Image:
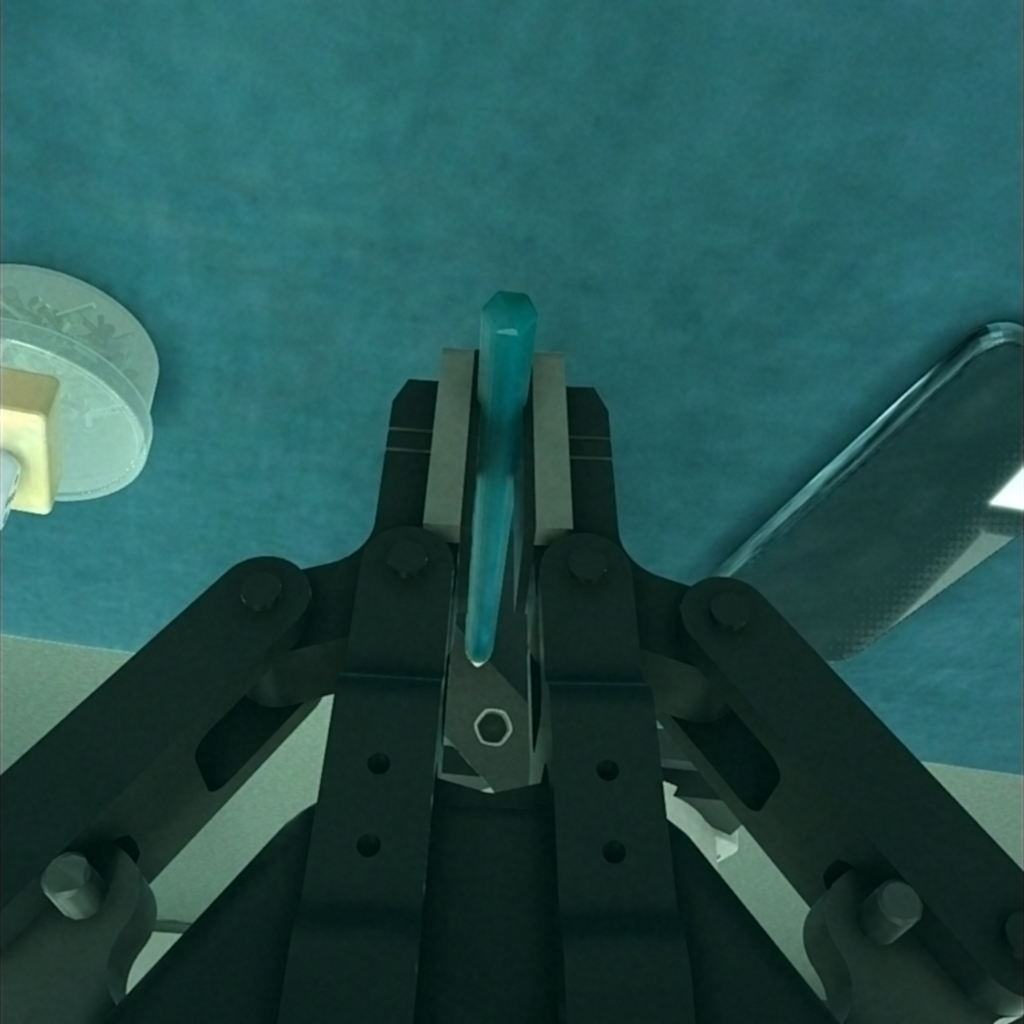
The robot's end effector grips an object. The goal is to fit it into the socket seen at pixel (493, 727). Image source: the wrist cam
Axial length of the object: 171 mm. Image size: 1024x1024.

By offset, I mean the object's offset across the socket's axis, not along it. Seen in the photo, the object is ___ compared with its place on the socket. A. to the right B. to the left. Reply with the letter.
B
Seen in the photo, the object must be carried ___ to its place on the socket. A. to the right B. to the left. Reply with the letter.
A
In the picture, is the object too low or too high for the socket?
It's too high in the picture.
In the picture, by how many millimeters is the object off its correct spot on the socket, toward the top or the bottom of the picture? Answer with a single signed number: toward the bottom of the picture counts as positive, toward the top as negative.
-16.6 mm
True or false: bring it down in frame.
True
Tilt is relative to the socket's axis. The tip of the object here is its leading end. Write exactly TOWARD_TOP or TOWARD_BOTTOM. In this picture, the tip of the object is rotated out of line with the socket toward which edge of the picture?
TOWARD_BOTTOM
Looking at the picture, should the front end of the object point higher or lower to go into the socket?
higher
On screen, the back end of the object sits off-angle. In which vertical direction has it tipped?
Up
